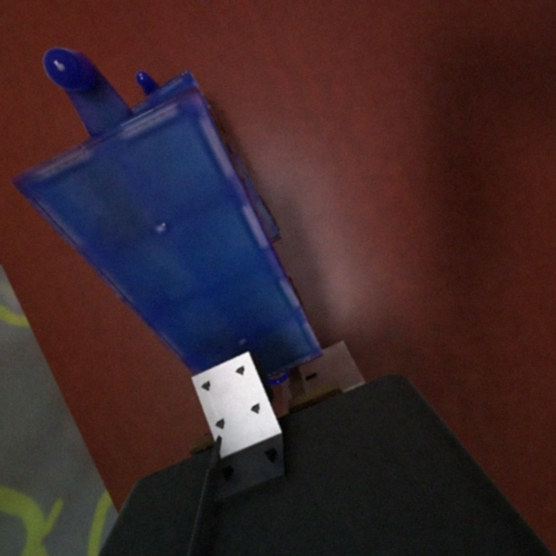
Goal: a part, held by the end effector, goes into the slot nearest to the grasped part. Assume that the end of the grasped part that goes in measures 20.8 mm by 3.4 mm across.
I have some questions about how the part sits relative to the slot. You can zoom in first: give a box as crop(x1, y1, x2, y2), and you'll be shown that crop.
crop(170, 260, 360, 450)
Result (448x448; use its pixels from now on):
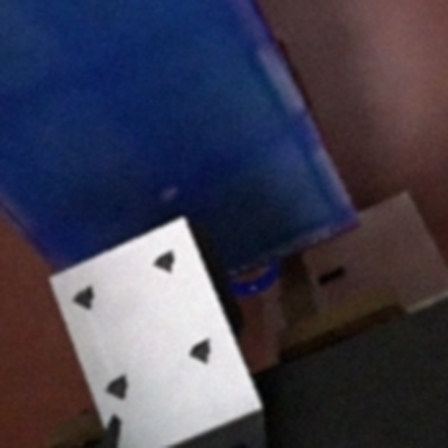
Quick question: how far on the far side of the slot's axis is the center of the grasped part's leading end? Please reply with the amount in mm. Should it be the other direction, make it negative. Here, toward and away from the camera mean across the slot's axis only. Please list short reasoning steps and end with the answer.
Leading end at [259, 289], slot at [312, 284]
Gap along the axis ≈ 17.2 mm
Pushed straight in, it lands at [285, 329]
Its miss has a component of 20.6 px nearer to the camera
Scale that way ≈ 2.1 px/mm
Offset = 20.6 / 2.1 = 9.8 mm
Final answer: -9.8
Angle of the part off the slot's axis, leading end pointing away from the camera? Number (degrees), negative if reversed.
15
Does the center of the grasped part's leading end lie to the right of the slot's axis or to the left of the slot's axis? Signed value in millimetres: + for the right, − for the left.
-14.5
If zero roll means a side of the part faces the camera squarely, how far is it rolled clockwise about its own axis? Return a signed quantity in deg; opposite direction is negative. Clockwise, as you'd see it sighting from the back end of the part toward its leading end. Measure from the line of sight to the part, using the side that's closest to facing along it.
19
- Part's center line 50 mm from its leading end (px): [188, 184]
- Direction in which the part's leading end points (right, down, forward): [0.37, 0.75, 0.55]
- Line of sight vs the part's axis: 39°
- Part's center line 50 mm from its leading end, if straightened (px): [174, 161]
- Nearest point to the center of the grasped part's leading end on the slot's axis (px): [288, 246]
